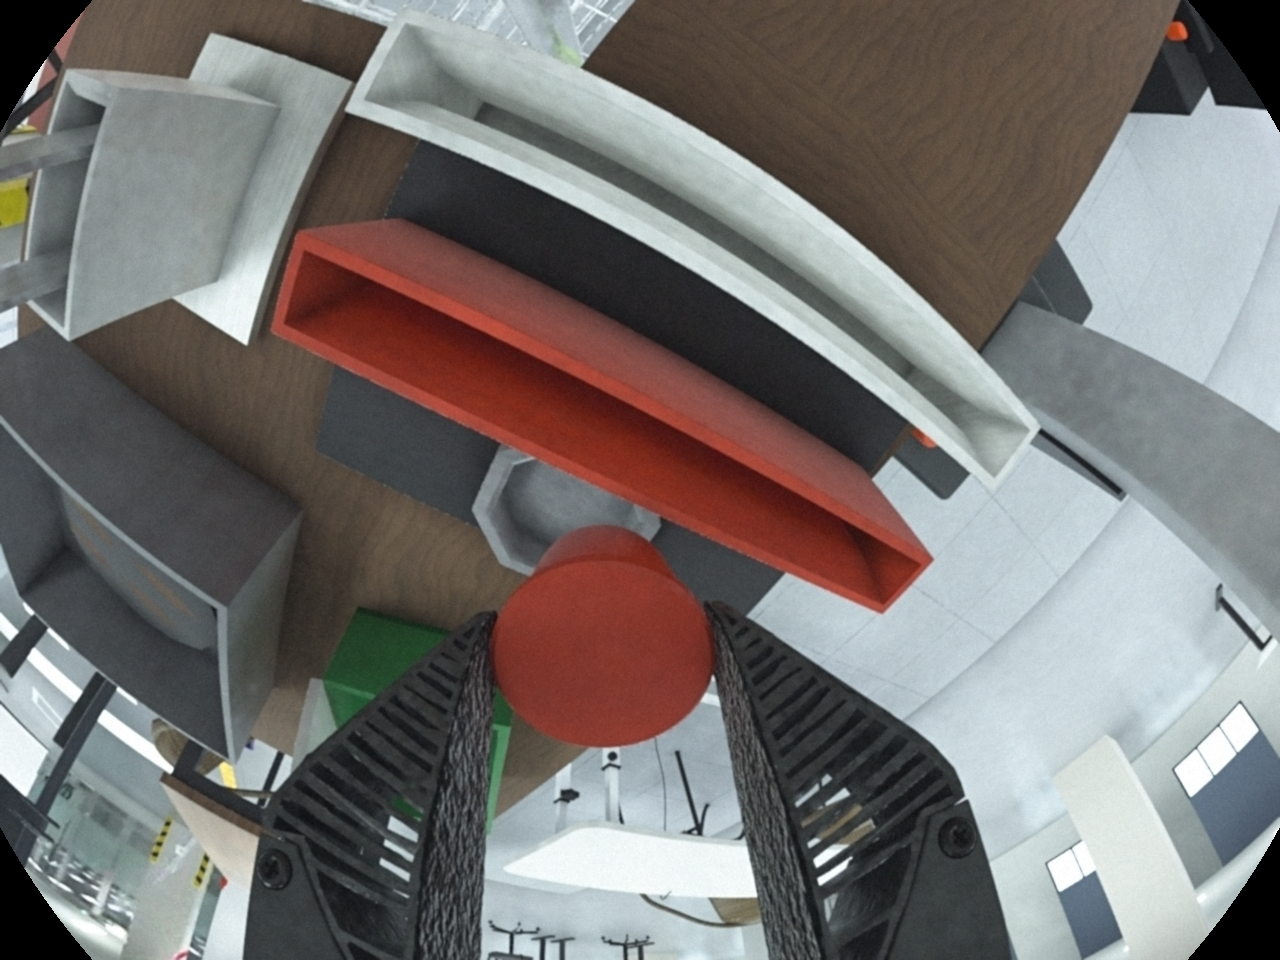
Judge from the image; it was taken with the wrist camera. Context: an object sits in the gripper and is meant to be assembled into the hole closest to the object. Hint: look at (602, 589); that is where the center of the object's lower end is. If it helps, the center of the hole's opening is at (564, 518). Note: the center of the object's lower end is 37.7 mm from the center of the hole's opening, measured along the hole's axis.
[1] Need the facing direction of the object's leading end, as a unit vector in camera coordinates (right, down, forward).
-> [-0.07, -0.21, 0.98]
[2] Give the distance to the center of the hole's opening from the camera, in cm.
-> 15.3 cm
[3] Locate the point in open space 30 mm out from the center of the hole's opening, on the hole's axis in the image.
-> (556, 585)
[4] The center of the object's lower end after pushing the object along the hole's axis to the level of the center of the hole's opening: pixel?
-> (604, 502)
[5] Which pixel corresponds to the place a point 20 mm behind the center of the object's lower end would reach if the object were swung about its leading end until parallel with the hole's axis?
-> (602, 653)
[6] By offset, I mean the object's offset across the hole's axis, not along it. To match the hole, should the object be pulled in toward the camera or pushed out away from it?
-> Pushed out
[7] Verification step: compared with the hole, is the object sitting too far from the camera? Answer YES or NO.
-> NO
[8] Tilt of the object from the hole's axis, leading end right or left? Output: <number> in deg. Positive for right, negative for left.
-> 1
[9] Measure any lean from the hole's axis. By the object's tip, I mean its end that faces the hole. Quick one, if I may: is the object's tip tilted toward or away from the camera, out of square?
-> Away
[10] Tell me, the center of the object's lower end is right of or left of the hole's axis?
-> right
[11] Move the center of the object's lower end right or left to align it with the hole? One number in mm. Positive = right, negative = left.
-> -11.5
